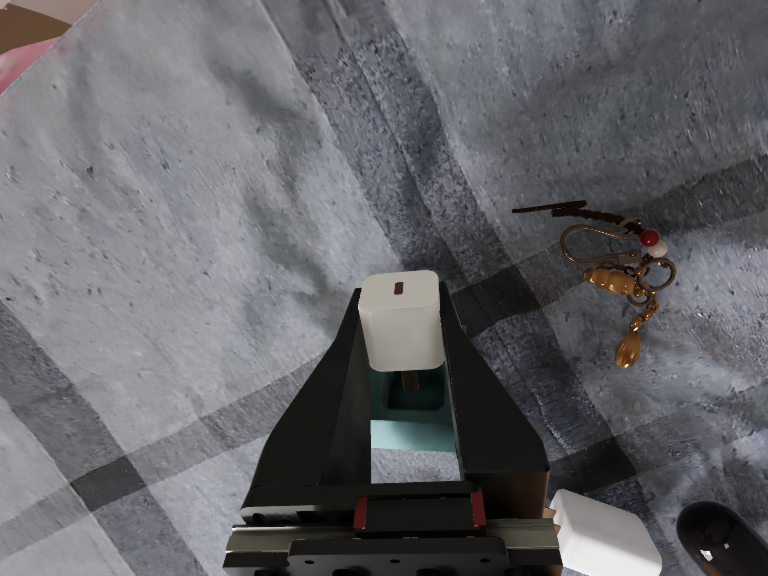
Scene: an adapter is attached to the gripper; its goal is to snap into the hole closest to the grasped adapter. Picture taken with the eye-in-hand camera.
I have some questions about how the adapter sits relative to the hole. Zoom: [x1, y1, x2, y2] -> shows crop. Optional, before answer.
[300, 270, 540, 510]
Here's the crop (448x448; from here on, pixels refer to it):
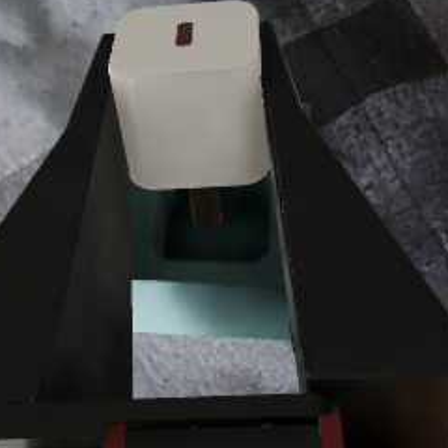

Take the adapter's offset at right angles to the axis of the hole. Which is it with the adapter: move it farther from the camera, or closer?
Move it farther from the camera, 8.1 mm.

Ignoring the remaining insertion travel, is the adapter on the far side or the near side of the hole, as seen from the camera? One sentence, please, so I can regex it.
It is on the near side.

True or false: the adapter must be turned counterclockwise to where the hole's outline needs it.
False

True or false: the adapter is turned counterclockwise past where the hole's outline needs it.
True

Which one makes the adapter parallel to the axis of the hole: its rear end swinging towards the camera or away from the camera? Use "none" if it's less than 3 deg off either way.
towards

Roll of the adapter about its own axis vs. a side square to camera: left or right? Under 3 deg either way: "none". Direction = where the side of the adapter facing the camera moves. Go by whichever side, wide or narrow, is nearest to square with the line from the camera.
left
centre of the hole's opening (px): (212, 214)
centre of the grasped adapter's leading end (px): (208, 203)
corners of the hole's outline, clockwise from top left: (161, 170), (271, 172), (268, 263), (149, 258)
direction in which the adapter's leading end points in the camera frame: [0.14, 0.85, 0.51]
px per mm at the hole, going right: 4.1
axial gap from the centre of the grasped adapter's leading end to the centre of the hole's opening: 17.4 mm
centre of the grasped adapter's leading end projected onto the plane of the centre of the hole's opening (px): (215, 243)
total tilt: 14 deg
